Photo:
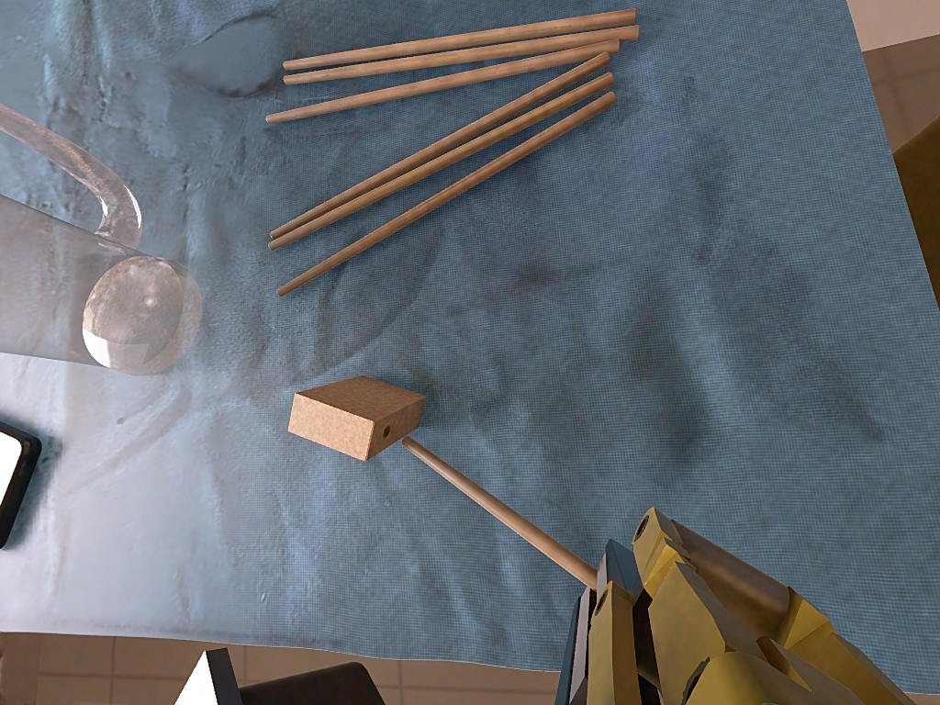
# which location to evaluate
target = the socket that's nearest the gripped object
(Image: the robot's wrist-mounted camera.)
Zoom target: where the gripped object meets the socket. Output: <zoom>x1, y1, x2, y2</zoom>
<zoom>360, 400, 460, 500</zoom>
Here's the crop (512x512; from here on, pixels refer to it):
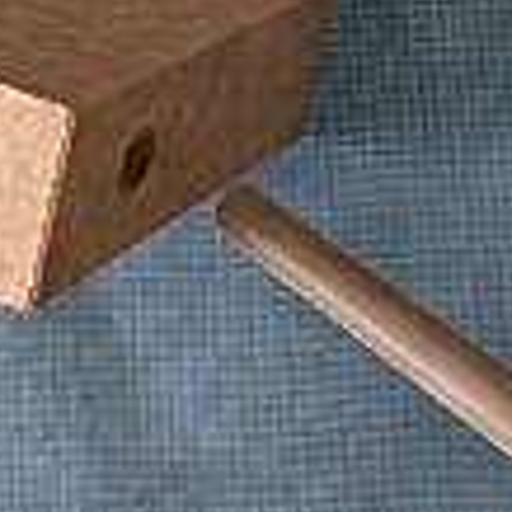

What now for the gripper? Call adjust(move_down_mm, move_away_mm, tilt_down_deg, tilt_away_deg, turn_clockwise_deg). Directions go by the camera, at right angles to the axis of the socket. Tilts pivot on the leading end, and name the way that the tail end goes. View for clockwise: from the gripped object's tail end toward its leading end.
adjust(-0.6, -8.6, -14, 11, 0)

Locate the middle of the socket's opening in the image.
(137, 161)

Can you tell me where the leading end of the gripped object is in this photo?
(229, 202)

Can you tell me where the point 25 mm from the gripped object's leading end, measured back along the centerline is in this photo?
(428, 348)

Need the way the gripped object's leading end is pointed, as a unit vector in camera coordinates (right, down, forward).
[-0.78, -0.42, 0.47]

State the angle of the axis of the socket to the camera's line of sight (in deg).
68°

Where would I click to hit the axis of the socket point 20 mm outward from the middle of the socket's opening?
(335, 233)

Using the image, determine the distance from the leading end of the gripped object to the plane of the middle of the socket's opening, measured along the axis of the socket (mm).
6.7 mm

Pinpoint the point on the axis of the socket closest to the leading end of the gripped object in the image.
(203, 185)

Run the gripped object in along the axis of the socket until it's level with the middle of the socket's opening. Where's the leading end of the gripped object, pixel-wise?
(166, 179)
